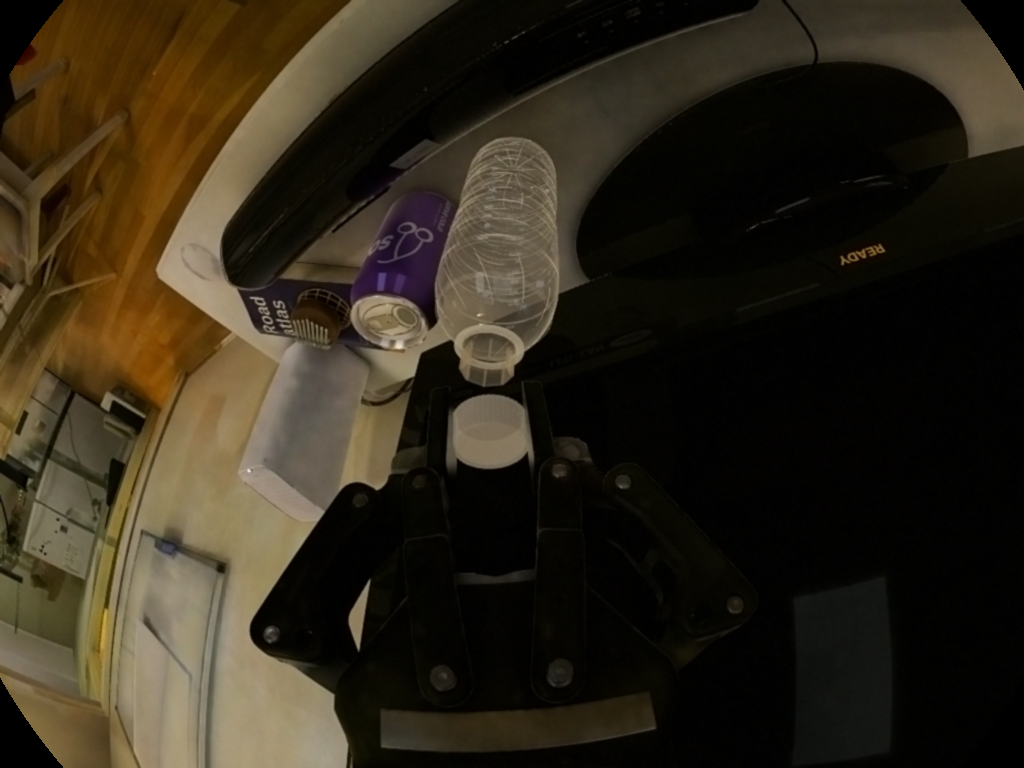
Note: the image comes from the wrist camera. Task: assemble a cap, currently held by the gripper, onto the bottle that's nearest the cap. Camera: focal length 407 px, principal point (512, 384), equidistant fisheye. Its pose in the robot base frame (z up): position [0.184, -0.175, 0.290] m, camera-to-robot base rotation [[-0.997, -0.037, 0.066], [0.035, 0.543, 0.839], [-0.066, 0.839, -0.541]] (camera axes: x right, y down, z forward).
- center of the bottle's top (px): (486, 372)
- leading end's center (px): (489, 420)
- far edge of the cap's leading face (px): (487, 443)
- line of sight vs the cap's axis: 49°
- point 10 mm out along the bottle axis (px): (484, 391)
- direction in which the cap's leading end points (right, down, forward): [-0.07, -0.69, 0.72]
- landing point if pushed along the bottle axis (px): (495, 363)
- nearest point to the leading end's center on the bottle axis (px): (479, 427)
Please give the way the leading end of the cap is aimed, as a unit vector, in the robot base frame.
[0.14, 0.22, -0.96]
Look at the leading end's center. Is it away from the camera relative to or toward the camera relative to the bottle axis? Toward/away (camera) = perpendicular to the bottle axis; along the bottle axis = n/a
toward
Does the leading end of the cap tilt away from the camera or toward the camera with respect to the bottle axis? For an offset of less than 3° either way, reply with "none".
away
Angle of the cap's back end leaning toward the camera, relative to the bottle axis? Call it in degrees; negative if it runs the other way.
14
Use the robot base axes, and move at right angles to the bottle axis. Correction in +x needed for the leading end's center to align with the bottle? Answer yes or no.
yes
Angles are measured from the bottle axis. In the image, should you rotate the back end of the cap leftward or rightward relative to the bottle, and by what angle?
Leftward, 6°
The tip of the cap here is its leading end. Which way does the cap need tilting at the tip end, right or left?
Right
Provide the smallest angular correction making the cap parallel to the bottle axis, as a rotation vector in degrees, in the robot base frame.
[-13, 8, 0]
